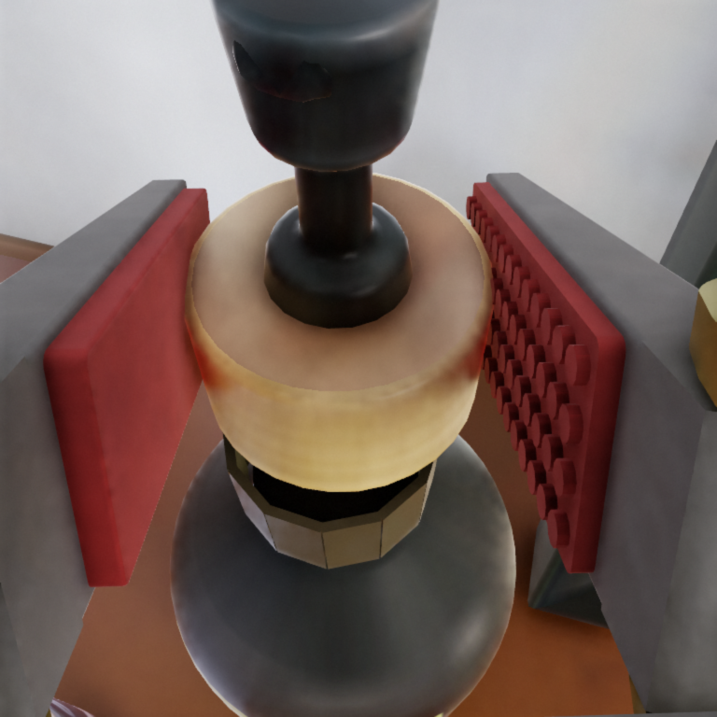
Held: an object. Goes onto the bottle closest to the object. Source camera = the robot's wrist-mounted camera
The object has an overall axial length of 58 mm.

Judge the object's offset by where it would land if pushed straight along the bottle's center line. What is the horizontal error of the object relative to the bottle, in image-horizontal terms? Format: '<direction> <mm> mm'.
right 2 mm

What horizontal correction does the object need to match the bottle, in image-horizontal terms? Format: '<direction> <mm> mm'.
left 2 mm

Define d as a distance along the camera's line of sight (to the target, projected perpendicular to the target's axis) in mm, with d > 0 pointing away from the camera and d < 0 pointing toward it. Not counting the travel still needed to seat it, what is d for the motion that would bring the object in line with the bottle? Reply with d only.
-5

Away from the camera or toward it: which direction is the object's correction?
Toward the camera.

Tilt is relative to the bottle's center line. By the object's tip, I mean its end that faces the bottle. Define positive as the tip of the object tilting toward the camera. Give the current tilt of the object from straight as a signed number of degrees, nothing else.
6

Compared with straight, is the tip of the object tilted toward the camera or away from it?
The tip is tilted 6° toward the camera.
